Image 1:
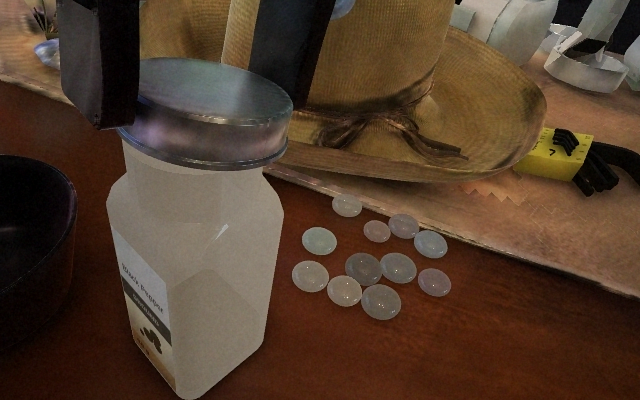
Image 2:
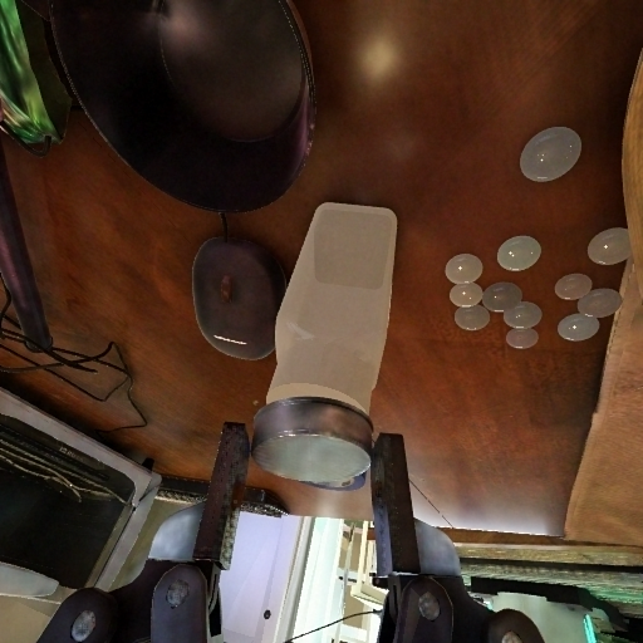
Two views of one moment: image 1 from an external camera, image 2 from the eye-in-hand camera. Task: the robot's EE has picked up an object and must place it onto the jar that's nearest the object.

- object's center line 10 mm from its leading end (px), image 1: (209, 92)
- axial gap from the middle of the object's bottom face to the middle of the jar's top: 3.7 mm
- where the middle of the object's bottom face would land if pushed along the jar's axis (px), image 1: (206, 141)
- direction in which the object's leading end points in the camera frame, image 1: [-0.24, 0.83, 0.51]
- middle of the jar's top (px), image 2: (316, 412)
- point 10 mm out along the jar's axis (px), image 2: (310, 438)
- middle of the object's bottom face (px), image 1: (205, 128)
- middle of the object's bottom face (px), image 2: (313, 427)
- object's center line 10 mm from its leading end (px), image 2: (311, 454)
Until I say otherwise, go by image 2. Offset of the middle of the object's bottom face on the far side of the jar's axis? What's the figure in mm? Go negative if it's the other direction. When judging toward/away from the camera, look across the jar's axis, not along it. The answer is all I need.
4.6
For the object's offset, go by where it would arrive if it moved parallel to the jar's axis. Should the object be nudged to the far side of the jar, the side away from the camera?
No
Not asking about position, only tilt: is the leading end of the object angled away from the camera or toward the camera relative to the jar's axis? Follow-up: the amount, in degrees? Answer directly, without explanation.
away, 2°
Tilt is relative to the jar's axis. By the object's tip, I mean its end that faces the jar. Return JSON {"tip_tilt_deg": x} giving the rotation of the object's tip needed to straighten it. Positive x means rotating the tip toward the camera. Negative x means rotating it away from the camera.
{"tip_tilt_deg": 2}
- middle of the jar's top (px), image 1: (196, 133)
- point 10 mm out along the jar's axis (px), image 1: (195, 99)
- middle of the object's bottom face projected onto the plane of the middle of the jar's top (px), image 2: (315, 418)
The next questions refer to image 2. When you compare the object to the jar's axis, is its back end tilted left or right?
right
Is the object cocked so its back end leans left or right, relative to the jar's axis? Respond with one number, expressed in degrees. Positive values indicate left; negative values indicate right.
-8
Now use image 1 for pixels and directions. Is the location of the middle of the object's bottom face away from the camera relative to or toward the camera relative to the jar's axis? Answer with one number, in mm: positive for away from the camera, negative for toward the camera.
-4.0
